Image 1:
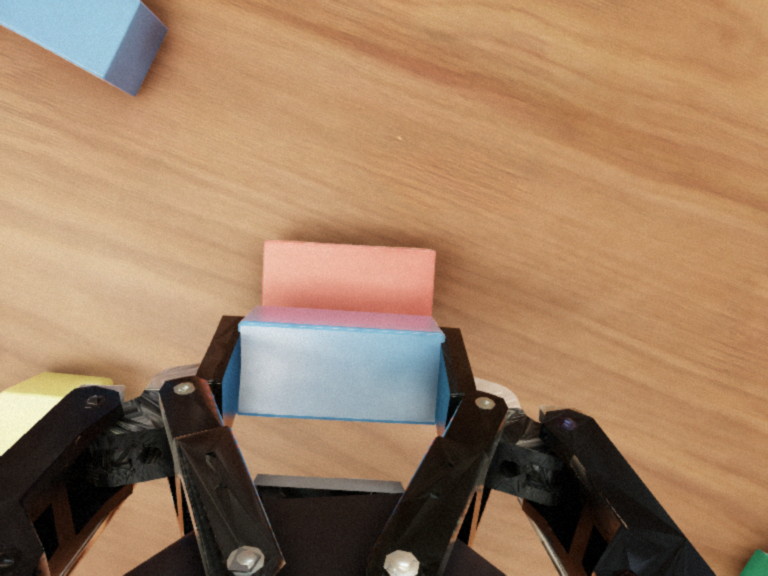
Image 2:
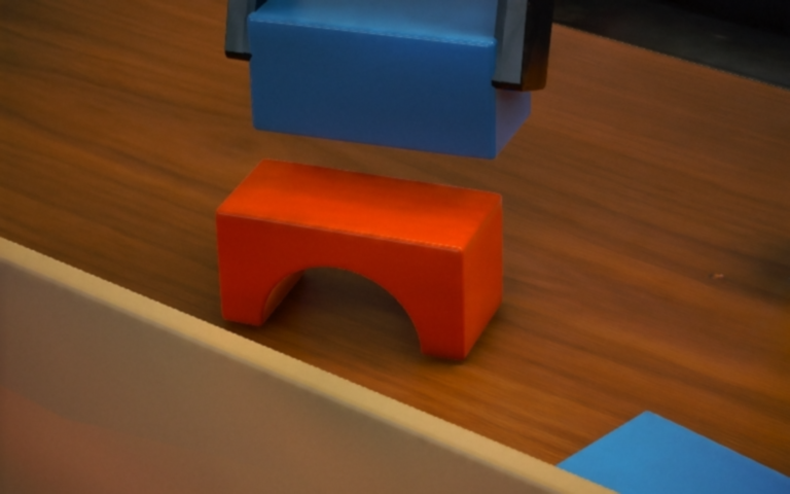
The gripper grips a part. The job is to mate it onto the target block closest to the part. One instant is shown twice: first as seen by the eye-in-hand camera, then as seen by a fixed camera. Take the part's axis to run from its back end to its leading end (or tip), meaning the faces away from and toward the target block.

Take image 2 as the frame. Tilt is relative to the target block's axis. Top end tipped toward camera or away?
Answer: away
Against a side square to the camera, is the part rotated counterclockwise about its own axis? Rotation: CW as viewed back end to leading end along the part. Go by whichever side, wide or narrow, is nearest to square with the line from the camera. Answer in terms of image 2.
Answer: No
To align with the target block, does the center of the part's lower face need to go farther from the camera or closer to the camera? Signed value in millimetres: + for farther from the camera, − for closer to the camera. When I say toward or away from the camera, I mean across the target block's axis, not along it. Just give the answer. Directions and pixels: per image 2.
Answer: -19.3
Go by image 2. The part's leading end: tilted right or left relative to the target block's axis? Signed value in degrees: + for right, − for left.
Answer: 1
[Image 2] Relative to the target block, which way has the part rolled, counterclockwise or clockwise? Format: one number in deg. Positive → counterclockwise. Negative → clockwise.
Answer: -1
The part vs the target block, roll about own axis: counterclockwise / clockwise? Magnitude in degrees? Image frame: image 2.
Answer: Clockwise, 1°
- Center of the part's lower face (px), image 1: [342, 351]
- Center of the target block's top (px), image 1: [347, 286]
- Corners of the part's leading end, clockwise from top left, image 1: [253, 304], [434, 315], [427, 396], [250, 387]
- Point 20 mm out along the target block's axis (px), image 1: [345, 292]
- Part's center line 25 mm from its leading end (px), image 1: [340, 370]
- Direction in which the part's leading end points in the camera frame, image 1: [-0.05, -0.12, 0.99]
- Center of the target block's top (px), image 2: [359, 201]
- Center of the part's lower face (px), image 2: [392, 123]
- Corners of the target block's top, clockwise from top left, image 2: [262, 156], [503, 191], [464, 249], [213, 210]
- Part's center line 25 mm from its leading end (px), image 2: [388, 23]
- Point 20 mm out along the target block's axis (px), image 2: [357, 121]
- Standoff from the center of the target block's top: 10.3 mm
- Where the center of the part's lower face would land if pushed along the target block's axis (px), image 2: [392, 162]
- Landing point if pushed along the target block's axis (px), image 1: [343, 345]
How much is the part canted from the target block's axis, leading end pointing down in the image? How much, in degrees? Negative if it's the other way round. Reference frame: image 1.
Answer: -2
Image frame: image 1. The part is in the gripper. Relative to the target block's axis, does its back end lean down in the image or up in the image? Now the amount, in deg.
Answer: Down, 2°
